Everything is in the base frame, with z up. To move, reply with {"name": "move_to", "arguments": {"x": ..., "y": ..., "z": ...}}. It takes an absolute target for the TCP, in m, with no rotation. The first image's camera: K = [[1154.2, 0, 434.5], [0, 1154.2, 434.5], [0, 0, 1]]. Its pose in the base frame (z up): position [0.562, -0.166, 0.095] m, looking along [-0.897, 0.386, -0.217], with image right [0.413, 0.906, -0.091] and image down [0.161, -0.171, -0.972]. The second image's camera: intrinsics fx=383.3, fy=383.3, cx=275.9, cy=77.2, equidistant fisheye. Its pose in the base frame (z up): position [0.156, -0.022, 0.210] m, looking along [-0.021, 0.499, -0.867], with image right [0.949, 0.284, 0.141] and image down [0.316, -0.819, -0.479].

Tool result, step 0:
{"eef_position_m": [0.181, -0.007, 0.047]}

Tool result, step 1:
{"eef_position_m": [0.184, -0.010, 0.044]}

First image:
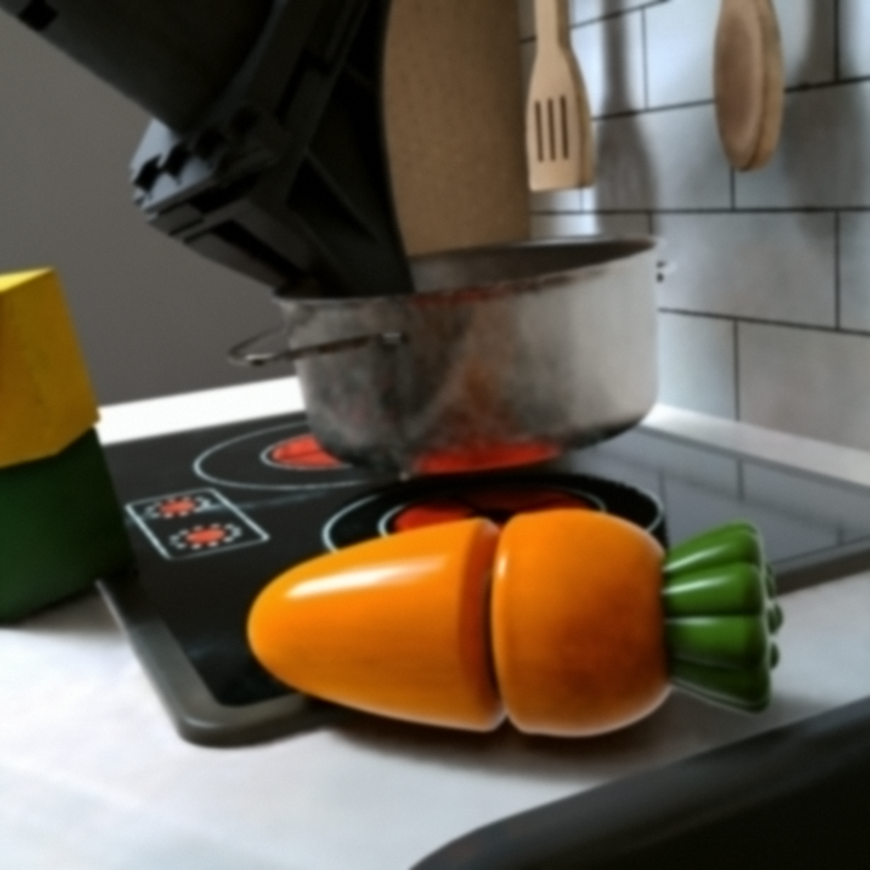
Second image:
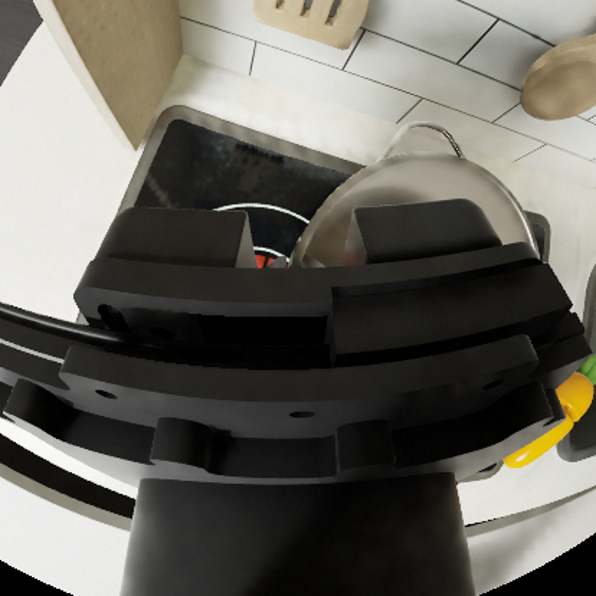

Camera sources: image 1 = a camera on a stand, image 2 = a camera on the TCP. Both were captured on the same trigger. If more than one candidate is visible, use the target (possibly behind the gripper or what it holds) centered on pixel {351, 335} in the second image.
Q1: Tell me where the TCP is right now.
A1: [0.184, -0.010, 0.044]

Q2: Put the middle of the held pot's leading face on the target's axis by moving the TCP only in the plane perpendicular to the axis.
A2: {"name": "move_to", "arguments": {"x": 0.177, "y": -0.040, "z": 0.044}}
